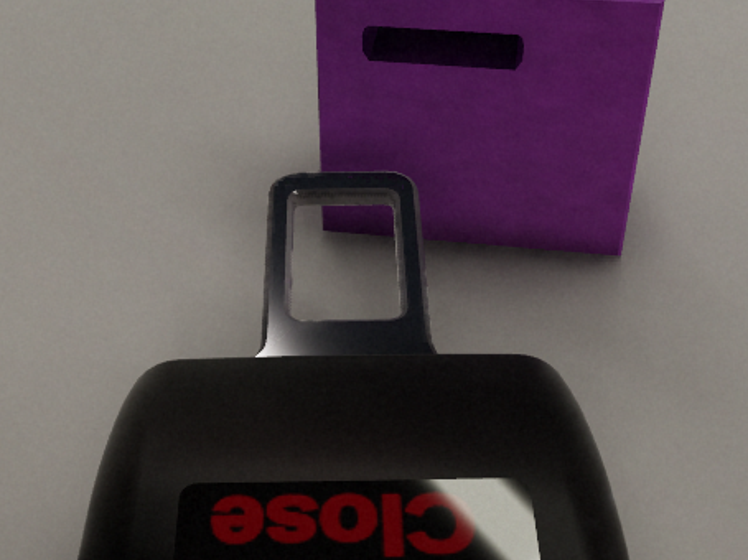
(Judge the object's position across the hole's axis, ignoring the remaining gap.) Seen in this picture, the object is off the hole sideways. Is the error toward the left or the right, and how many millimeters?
Toward the left, 9 mm
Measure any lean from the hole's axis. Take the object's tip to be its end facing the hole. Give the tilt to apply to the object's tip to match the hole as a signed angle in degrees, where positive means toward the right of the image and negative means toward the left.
+10°
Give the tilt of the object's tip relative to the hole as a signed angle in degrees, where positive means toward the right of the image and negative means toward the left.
-10°
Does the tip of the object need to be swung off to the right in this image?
Yes.
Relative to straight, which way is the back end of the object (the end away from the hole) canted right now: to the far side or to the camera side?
Far side
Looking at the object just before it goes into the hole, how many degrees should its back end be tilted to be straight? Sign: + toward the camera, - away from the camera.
+2°
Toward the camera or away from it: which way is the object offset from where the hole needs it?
Away
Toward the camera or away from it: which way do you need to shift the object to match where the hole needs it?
Toward
